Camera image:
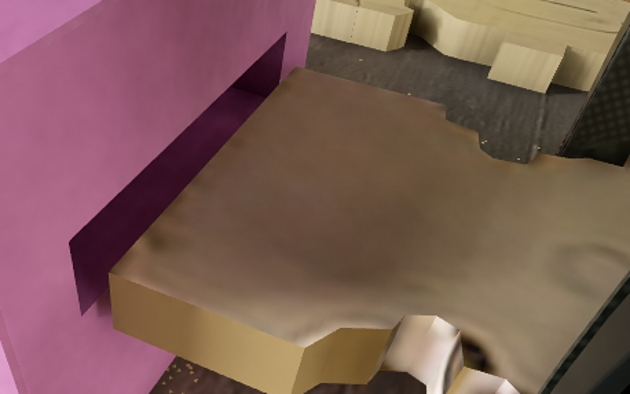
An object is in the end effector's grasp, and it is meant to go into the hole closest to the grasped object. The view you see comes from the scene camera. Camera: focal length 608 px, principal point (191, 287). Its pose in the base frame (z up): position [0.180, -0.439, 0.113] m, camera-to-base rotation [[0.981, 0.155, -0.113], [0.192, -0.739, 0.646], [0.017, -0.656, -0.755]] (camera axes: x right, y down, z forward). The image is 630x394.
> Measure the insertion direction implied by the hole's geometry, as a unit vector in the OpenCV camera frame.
[-0.87, -0.39, 0.32]

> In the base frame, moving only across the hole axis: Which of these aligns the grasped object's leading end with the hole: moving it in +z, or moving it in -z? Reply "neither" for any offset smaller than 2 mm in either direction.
+z

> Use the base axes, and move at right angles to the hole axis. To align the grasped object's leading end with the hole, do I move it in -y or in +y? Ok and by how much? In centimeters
0.04 cm -y

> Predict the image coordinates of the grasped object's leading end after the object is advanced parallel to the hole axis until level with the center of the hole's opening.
(199, 172)

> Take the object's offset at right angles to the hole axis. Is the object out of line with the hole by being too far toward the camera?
No

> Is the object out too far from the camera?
Yes

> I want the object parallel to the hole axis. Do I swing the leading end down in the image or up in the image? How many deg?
1 degree up

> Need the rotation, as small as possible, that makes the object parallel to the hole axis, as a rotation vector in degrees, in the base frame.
[0, 1, -1]

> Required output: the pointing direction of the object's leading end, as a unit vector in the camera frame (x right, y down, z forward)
[-0.87, -0.37, 0.32]

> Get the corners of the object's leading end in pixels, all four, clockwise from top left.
(294, 65), (285, 120), (112, 328), (105, 271)

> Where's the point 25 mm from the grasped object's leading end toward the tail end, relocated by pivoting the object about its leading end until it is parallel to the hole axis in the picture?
(356, 230)

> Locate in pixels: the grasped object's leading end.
(216, 178)

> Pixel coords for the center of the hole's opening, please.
(198, 154)

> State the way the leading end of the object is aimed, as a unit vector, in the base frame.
[-0.95, 0.31, -0.01]

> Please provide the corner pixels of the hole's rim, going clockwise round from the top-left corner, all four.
(68, 241), (287, 31), (276, 101), (81, 316)

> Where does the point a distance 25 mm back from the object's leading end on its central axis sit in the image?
(357, 228)
